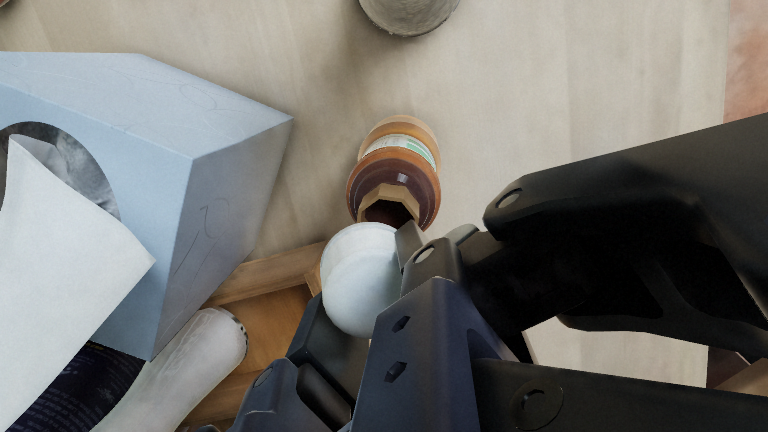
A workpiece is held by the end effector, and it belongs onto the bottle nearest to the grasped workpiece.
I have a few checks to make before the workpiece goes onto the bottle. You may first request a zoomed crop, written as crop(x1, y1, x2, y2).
crop(280, 170, 460, 350)
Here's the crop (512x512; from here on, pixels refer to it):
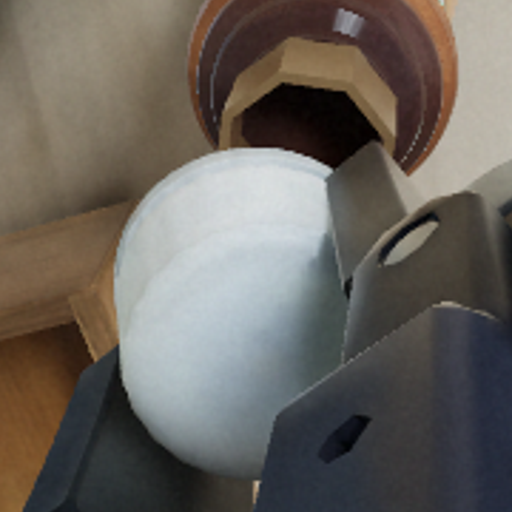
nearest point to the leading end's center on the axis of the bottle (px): [283, 255]
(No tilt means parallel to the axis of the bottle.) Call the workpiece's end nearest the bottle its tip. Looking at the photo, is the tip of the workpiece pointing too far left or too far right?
It's pointing too far left.
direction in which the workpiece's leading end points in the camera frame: [-0.11, -0.32, 0.94]
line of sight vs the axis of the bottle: 22 degrees
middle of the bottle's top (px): [304, 158]
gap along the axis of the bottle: 29 mm
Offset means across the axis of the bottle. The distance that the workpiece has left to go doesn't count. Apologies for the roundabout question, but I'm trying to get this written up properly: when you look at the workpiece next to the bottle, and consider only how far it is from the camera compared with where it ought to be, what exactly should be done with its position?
Move it closer to the camera
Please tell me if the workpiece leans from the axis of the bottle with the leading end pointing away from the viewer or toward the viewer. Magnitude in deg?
away, 4 degrees
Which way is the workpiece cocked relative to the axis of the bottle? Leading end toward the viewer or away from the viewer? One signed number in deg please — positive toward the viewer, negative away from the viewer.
-4
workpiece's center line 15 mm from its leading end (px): [263, 342]
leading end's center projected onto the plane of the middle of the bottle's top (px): [277, 175]
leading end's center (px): [251, 274]
